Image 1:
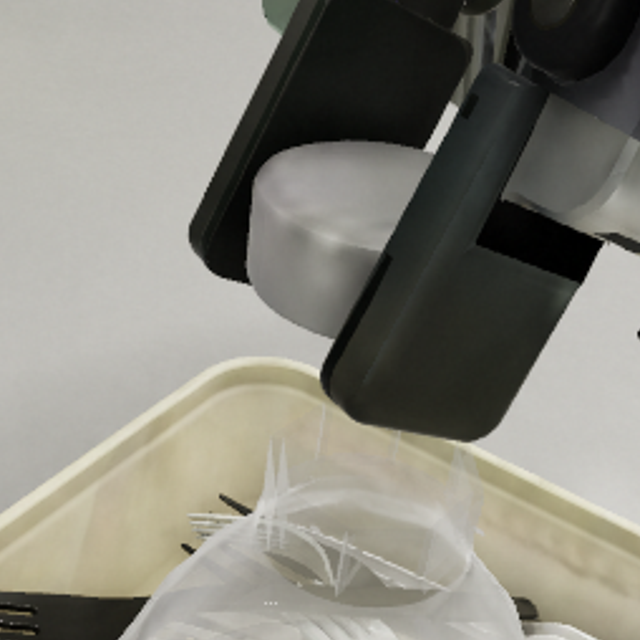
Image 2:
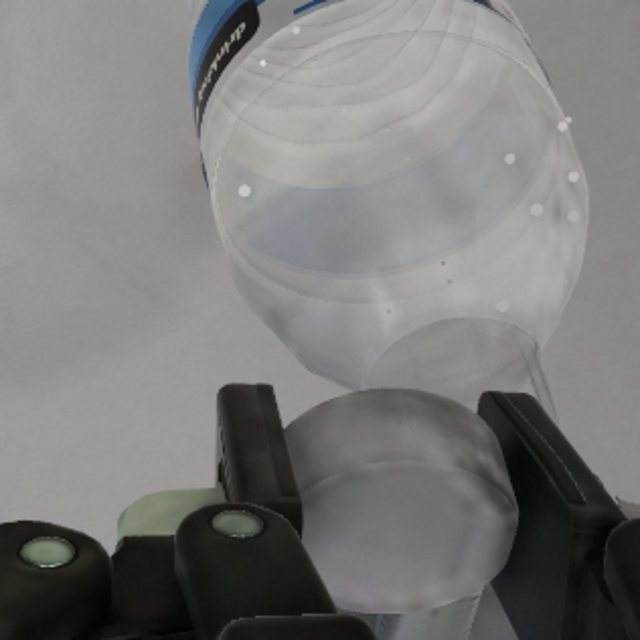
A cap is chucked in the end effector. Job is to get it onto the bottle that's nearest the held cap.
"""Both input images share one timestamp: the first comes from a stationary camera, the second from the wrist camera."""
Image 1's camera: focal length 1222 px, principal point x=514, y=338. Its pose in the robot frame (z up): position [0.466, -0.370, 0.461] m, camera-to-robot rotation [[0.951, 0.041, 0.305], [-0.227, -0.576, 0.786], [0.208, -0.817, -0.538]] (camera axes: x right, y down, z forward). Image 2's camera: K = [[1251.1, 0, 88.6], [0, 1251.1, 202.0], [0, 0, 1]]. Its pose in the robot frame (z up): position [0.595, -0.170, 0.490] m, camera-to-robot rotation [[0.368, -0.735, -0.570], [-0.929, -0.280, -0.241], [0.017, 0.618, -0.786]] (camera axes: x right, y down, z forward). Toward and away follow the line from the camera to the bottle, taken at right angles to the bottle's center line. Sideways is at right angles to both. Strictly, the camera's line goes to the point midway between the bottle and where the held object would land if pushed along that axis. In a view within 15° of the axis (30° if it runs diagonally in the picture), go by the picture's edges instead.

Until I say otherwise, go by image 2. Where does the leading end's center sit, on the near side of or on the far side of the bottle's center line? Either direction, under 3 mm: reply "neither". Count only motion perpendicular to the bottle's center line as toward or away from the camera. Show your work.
Image 2: leading end at x=380, y=466, bottle at x=471, y=426
Image 1: leading end at x=376, y=285, bottle at x=377, y=465
Let g be the gap along the axis, d the offset away from image 2's camera, and s the offset to the right in image 2
s ≈ -12.7 mm
In image 2 it looks 1.7 mm out along the axis: 0.78 g + 0.63 d + 0.03 s = 1.7
In image 1 it looks 20.2 mm out along the axis: 0.77 g - 0.53 d - 0.35 s = 20.2
Solving: g = 12.3 mm, d = -11.9 mm
=> Near side
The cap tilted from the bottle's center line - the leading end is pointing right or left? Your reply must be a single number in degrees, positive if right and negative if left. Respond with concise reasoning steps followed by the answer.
Leading end at x=380, y=466
10 mm back along its center line: x=392, y=530
If it were straight, that would be at x=397, y=531
The difference has a component of 4.2 px left
At about 8.43 px/mm, that's 4.2 / 8.43 = 0.5 mm
Its rear end leans asin(0.5 / 10) = 3° that way, so its leading end points right
=> 3
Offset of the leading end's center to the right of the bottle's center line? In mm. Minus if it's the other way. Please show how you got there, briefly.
Leading end at x=380, y=466, bottle at x=471, y=426
Gap along the axis ≈ 12.3 mm
Pushed straight on, it lands at x=362, y=394
Its miss has a component of 95.4 px left
Scale that way ≈ 7.51 px/mm
Offset = 95.4 / 7.51 = 12.7 mm
=> -12.7
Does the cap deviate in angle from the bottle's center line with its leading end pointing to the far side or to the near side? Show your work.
If it were straight, the cap would be seen about 52° from end-on
It's seen about 50° from end-on
Its rear end leans 52 - 50 = 2° to the near side, so its leading end points to the far side
=> Far side
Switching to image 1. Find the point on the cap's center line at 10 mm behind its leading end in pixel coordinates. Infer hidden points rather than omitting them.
x=387, y=206
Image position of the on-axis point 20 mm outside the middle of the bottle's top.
x=407, y=314
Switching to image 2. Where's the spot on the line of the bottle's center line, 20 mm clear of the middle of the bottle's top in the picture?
x=512, y=548
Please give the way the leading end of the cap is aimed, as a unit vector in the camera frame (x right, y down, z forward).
[0.04, -0.61, 0.79]
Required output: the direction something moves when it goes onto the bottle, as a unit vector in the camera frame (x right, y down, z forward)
[-0.02, -0.62, 0.79]
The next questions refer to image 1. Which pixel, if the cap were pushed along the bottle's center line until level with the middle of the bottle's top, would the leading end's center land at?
x=361, y=370
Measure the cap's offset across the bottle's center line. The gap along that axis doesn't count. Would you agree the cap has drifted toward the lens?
No
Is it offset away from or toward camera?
Away
